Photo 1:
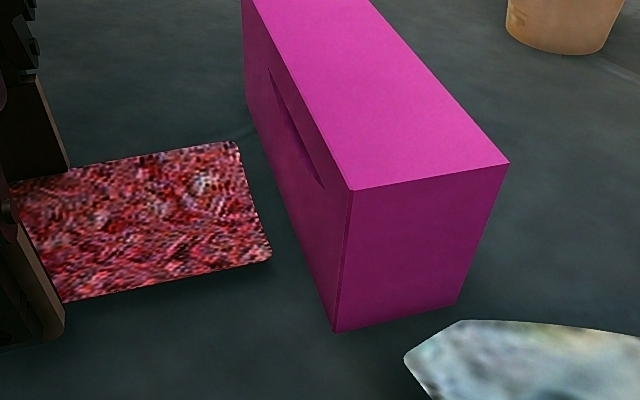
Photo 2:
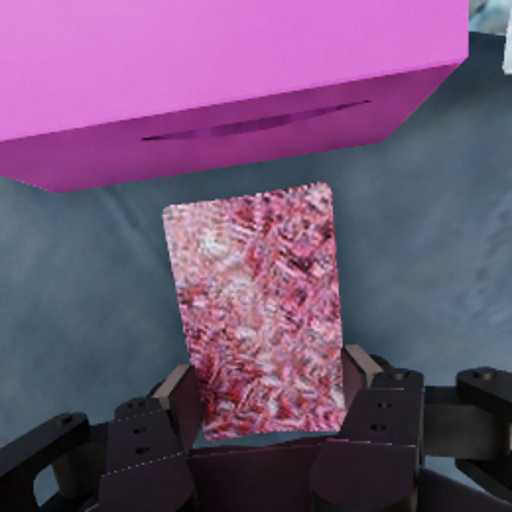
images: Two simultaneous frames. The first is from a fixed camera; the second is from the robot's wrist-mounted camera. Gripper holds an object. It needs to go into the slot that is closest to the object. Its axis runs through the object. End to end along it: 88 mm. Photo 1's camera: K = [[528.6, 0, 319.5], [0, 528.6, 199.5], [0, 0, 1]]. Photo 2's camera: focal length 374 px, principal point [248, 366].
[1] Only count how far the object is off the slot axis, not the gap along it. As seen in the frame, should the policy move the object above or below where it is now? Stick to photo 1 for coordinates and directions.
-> Above
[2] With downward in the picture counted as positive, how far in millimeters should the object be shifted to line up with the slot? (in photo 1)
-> -17.8 mm
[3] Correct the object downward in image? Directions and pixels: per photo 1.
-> No
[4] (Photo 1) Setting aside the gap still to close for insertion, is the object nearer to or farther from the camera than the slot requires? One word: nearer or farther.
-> farther
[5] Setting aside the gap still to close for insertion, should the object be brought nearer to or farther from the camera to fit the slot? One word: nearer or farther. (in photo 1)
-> nearer
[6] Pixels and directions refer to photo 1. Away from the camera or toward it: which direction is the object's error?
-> Away from the camera.
